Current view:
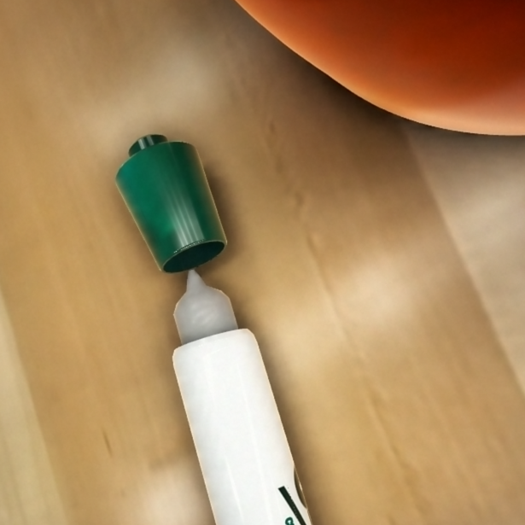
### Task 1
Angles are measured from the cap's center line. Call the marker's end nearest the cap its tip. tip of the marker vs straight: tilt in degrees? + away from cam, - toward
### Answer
-2°
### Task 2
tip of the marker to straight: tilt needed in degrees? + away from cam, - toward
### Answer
+2°
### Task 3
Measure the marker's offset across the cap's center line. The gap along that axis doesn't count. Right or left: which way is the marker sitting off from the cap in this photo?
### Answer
left
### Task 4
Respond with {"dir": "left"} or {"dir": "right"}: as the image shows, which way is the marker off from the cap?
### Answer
{"dir": "left"}
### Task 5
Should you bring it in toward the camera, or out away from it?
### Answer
Out away from it
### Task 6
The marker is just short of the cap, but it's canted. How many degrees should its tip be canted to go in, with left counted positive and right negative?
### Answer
+6°
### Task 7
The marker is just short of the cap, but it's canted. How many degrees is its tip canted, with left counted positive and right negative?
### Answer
-6°
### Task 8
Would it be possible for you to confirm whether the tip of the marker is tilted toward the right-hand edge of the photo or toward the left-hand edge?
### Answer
It is tilted toward the right-hand edge.
